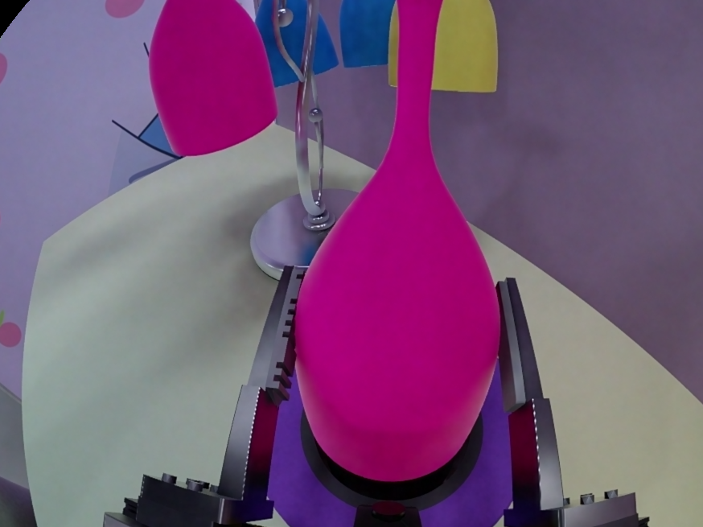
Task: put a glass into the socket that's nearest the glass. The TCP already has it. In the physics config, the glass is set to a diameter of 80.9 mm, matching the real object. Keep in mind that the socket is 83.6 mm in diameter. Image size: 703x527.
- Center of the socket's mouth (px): (392, 422)
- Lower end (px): (390, 402)
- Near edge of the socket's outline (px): (386, 500)
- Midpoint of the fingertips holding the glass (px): (400, 282)
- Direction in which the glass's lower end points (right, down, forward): [-0.03, 0.72, 0.69]
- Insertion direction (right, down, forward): [-0.02, 0.63, 0.77]
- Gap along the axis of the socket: 16.4 mm
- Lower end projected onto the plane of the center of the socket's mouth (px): (389, 414)
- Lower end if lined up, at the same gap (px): (393, 411)
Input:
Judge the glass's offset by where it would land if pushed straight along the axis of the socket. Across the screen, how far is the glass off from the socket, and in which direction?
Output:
1.7 mm to the left
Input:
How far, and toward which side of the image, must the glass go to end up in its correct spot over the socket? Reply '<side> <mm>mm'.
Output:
right 1.7mm
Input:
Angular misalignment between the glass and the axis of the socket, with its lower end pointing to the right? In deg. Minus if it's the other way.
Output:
0
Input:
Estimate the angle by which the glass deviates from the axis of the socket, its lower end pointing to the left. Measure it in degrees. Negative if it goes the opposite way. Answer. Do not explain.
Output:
0
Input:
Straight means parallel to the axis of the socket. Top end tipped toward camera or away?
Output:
away
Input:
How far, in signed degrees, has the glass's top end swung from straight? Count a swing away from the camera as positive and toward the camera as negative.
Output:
+7°
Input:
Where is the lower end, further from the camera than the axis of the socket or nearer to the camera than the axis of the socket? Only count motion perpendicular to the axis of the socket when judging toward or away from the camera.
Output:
Further
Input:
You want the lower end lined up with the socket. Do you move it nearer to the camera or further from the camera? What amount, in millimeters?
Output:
4.6 mm nearer
